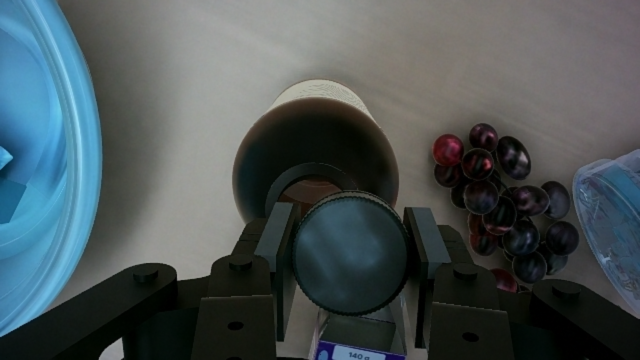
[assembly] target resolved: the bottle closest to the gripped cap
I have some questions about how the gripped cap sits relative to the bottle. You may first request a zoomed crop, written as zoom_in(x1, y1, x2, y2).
zoom_in(190, 60, 490, 360)
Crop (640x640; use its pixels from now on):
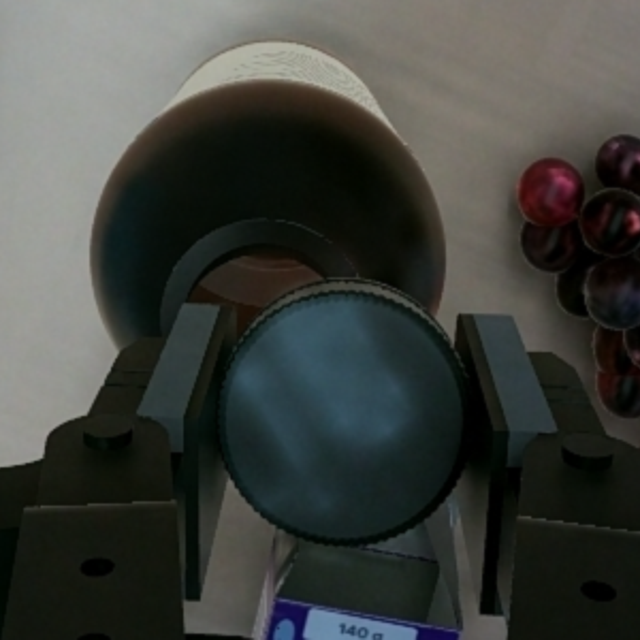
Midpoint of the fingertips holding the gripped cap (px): [343, 395]
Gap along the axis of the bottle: 30.9 mm
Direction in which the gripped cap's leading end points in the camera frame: [0.06, -0.04, 1.00]
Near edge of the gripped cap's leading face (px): [340, 277]
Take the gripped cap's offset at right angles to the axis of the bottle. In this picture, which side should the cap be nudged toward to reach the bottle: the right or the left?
It should be nudged toward the left.
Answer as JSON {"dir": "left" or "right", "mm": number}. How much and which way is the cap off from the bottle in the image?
{"dir": "right", "mm": 10.8}
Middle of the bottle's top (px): [264, 321]
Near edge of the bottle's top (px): [259, 219]
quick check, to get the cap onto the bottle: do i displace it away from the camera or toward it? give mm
toward the camera, 0.7 mm
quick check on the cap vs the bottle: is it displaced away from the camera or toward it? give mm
away from the camera, 0.7 mm
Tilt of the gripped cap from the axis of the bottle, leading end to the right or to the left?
Right
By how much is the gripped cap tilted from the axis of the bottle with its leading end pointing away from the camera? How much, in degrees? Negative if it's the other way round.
12.3
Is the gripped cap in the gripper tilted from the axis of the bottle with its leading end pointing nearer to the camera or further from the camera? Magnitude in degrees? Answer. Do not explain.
Further, 12.3°
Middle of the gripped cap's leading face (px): [343, 396]
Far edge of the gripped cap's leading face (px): [347, 515]
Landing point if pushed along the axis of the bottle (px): [334, 323]
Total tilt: 12.5°
